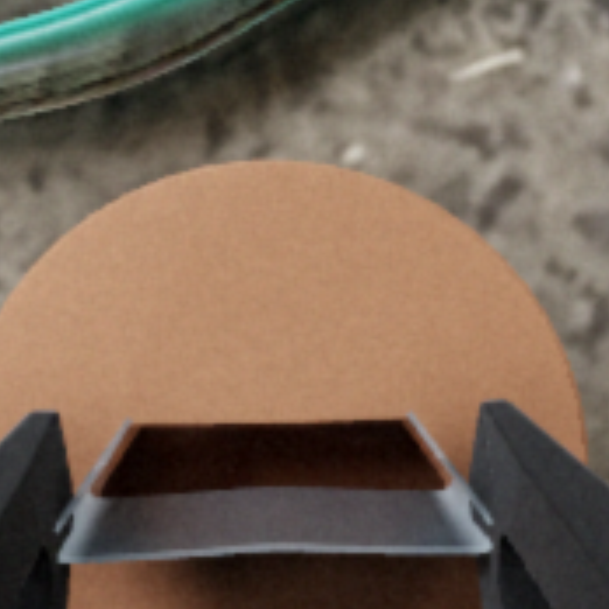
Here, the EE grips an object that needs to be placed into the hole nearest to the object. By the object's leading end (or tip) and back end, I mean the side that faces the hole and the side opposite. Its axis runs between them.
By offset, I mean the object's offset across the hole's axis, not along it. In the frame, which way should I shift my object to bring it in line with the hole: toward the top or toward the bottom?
bottom
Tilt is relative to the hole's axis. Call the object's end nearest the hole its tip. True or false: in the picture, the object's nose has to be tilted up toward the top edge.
False
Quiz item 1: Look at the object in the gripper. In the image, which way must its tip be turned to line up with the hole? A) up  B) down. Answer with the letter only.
B
